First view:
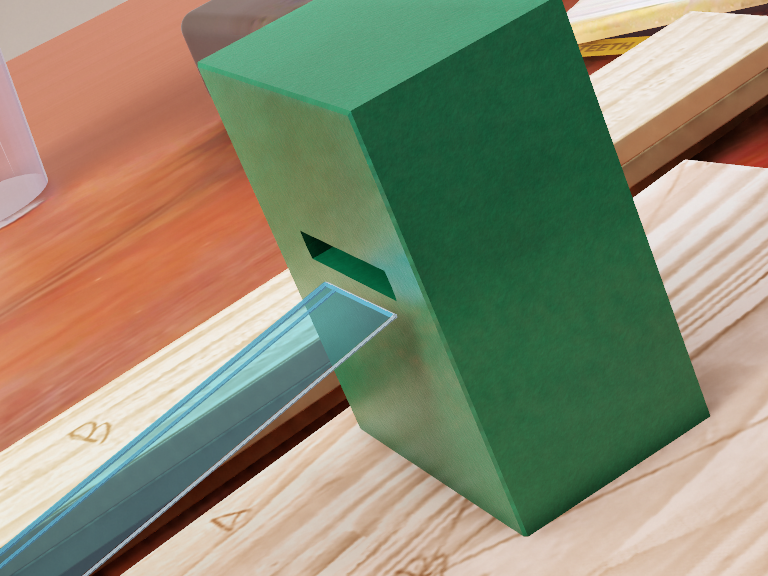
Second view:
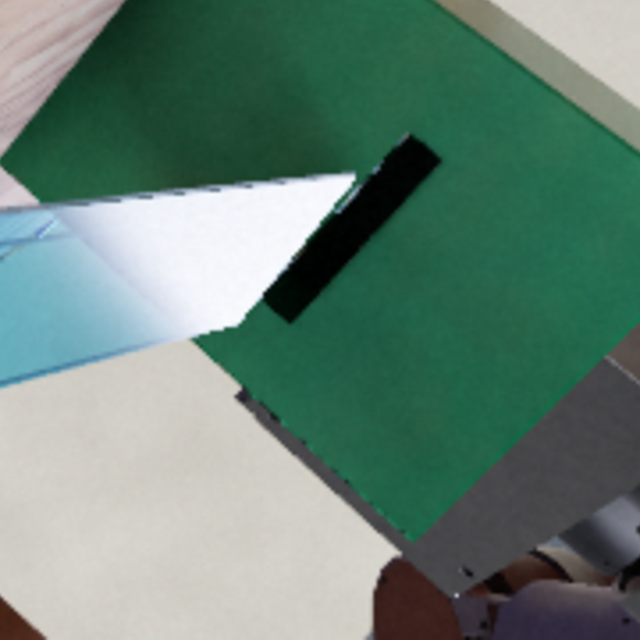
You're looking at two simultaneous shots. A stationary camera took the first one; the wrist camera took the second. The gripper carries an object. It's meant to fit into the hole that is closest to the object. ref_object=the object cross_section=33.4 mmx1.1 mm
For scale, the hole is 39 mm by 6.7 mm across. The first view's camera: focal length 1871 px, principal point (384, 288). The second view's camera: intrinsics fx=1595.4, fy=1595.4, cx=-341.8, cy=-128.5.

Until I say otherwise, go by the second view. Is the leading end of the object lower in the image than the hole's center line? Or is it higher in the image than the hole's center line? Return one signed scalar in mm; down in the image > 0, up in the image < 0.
3.7
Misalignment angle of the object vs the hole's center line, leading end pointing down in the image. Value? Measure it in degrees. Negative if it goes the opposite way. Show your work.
Leading end at (294, 249)
50 mm back along its center line: (174, 272)
If it were straight, that would be at (219, 317)
The difference has a component of 37.8 px up in the image
At about 6.93 px/mm, that's 37.8 / 6.93 = 5.5 mm
Its back end leans asin(5.5 / 50) = 6° that way, so its leading end points down in the image
Answer: 6
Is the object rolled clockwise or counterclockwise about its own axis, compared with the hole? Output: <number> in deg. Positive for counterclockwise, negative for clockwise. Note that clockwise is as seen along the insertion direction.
3
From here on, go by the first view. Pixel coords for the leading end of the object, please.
(361, 297)
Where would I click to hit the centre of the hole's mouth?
(346, 264)
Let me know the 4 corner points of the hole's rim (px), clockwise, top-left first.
(299, 230), (384, 271), (397, 301), (311, 258)
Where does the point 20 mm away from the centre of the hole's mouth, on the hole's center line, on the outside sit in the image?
(259, 315)
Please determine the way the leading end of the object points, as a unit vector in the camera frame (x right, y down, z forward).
[0.75, -0.62, 0.22]
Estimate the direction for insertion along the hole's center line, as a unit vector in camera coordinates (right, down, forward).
[0.82, -0.49, 0.29]
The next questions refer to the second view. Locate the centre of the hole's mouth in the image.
(348, 230)
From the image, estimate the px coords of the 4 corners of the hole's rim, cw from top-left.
(408, 130), (444, 158), (290, 325), (257, 297)
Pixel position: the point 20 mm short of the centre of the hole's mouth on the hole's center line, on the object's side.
(324, 254)
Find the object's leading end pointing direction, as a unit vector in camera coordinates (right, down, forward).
[0.65, 0.11, 0.75]
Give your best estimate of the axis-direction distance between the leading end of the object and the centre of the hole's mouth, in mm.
2.5 mm
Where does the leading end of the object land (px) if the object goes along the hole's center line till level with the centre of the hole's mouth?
(297, 246)
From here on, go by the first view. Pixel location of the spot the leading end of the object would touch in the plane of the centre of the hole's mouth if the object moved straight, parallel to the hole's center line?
(371, 291)
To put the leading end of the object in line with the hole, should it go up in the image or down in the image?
up
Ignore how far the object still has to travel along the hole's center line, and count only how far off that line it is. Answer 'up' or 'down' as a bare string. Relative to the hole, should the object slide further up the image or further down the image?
up
